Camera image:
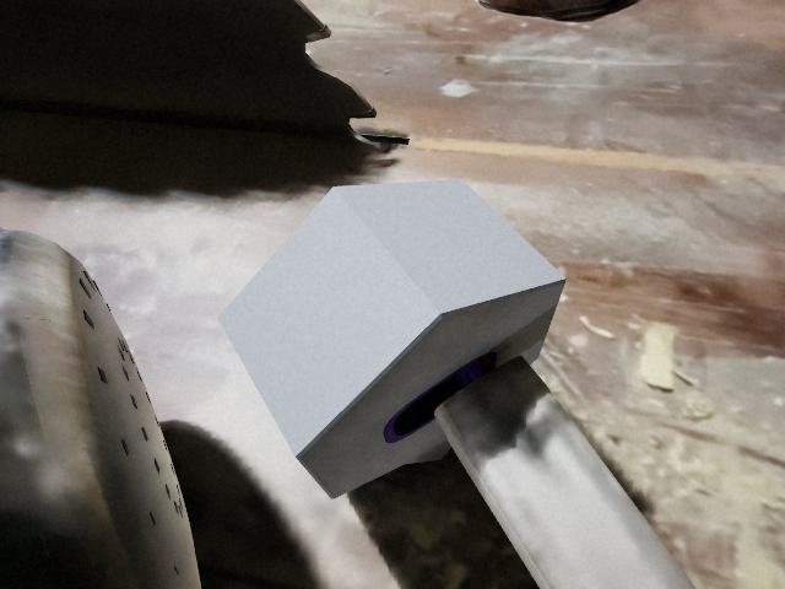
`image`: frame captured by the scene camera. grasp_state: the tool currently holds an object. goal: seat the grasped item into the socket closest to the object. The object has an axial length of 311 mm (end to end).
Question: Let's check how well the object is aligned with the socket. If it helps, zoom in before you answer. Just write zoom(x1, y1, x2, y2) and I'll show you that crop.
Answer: zoom(320, 229, 680, 589)
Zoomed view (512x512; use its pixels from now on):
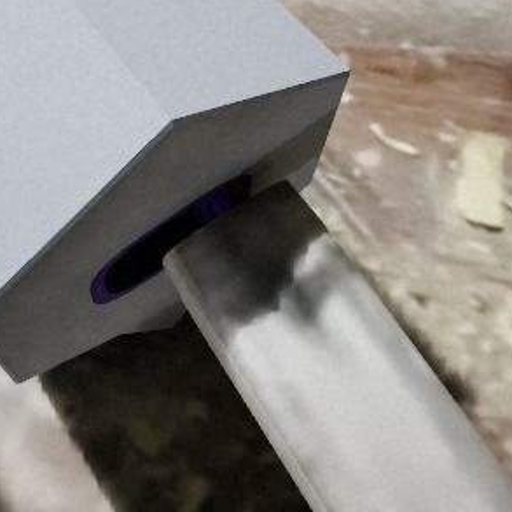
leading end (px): [222, 218]
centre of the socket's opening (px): [173, 240]
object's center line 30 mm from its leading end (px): [333, 379]
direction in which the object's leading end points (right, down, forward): [-0.52, -0.78, 0.35]
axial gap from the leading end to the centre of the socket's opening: 0.002 m
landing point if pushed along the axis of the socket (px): [213, 208]
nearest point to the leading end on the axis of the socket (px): [181, 250]
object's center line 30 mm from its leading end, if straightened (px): [346, 370]
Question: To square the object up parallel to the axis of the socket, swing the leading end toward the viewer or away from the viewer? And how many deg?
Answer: away, 8 degrees
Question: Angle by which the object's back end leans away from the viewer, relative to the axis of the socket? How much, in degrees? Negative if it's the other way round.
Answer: 8
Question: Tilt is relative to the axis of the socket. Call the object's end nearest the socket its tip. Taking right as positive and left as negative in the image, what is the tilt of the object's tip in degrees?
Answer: 4°
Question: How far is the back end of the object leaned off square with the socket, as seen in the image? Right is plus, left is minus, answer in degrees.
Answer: -4°
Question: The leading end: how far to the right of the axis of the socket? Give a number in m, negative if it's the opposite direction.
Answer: 0.009
